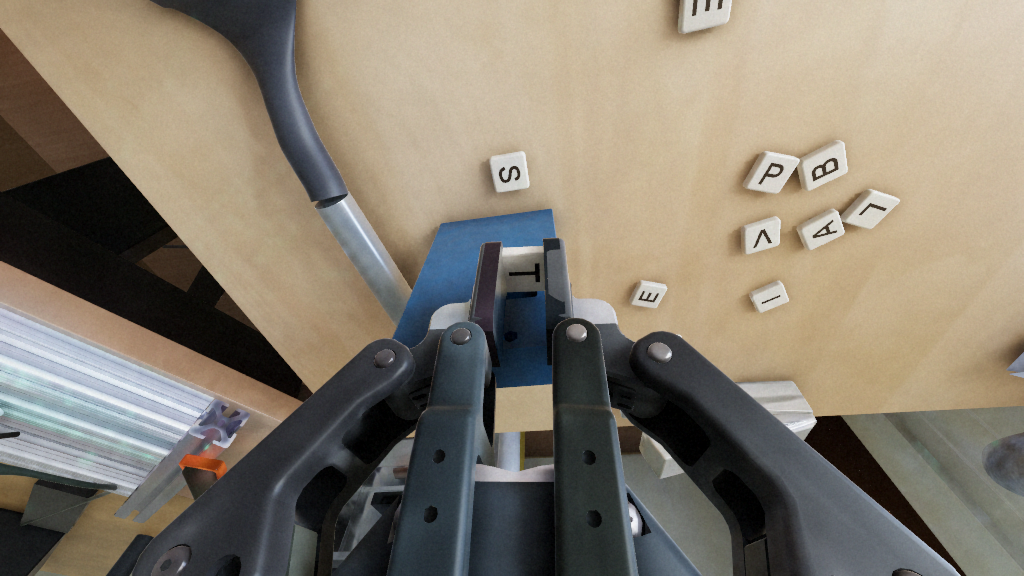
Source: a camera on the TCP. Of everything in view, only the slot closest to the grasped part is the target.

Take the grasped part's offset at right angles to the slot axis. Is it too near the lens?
Yes

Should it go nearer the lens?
No

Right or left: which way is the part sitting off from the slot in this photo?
right

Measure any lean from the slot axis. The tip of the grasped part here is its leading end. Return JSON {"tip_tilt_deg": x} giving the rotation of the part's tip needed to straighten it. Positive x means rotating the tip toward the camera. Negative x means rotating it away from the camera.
{"tip_tilt_deg": 6}

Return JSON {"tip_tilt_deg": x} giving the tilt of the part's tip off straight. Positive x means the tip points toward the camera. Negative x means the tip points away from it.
{"tip_tilt_deg": -6}

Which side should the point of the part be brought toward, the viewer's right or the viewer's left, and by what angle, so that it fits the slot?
The viewer's right, 4°
